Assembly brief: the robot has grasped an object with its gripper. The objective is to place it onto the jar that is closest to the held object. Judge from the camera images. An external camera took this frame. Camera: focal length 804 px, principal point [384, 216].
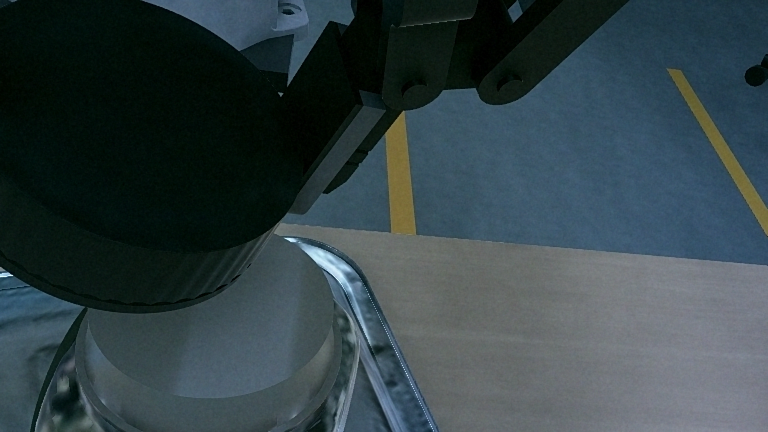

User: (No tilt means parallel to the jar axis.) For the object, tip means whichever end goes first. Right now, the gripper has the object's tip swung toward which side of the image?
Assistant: Left
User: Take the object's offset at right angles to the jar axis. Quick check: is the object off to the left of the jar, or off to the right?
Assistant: It's off to the left.
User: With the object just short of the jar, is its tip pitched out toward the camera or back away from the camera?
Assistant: Back away from the camera
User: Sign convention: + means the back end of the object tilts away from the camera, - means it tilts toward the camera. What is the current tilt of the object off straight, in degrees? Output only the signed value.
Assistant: -12
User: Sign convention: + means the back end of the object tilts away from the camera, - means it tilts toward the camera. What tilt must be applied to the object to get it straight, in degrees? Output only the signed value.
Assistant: +12
